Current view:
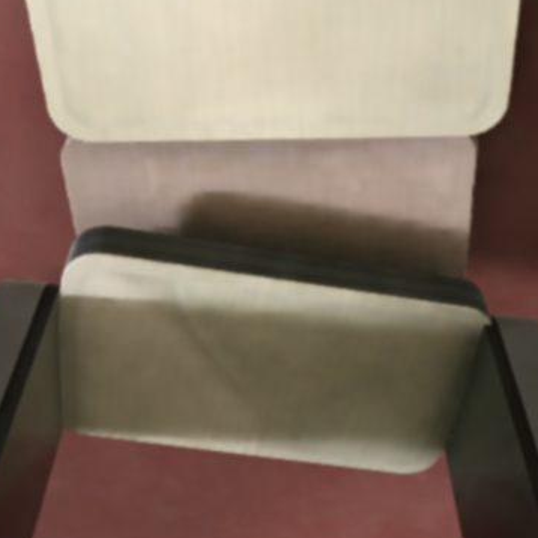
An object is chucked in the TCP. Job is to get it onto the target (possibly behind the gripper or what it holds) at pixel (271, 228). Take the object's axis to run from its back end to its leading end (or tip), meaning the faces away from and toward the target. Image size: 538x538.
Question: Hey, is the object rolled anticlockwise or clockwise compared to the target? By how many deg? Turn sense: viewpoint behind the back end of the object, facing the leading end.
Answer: clockwise, 13.6°

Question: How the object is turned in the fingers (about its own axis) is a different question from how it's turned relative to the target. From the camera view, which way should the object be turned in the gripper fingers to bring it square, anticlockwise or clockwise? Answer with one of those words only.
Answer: anticlockwise

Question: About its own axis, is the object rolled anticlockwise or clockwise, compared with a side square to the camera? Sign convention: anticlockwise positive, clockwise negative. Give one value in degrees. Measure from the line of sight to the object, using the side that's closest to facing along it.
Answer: -9.8

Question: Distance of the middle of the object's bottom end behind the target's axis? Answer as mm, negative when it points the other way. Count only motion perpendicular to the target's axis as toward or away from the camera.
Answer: 11.4

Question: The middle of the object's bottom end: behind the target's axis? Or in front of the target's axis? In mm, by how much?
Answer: behind, 11.4 mm

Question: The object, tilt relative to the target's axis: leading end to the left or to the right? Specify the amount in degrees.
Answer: left, 1.5°

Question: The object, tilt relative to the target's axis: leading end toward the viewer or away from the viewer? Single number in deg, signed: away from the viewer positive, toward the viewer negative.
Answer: 0.0

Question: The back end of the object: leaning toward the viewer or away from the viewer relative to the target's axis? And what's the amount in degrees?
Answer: 0.0°
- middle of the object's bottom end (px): (266, 342)
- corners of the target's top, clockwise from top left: (52, 130), (481, 121), (464, 314), (91, 319)
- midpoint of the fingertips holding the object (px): (265, 383)
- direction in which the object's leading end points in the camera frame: [-0.01, -0.49, 0.87]
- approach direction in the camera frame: [0.01, -0.48, 0.87]
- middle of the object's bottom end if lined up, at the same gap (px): (269, 269)
